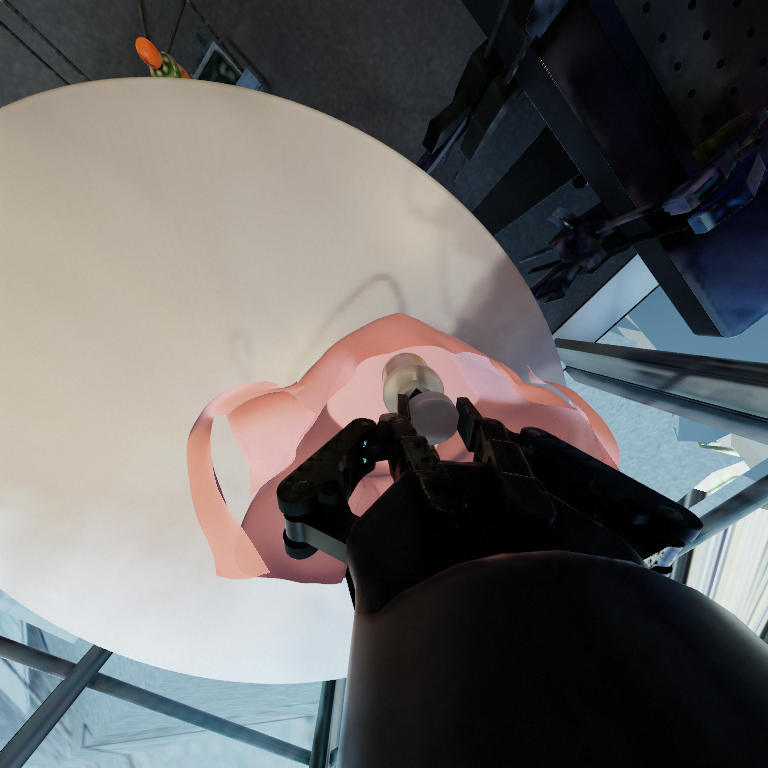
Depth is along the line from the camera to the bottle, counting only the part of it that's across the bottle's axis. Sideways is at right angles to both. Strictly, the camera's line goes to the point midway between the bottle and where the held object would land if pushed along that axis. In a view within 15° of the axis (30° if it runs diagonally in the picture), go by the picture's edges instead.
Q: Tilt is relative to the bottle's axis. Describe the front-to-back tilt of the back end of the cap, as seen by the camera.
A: Leaning away from the camera

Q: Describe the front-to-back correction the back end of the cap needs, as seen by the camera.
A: Leaning toward the camera

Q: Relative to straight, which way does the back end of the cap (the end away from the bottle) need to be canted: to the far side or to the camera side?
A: Camera side

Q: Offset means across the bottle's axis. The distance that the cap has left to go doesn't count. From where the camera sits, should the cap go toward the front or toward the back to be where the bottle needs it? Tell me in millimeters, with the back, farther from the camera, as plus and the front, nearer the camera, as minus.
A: -5.8 mm

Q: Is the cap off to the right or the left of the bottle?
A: It's off to the right.

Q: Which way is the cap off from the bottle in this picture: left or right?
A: right
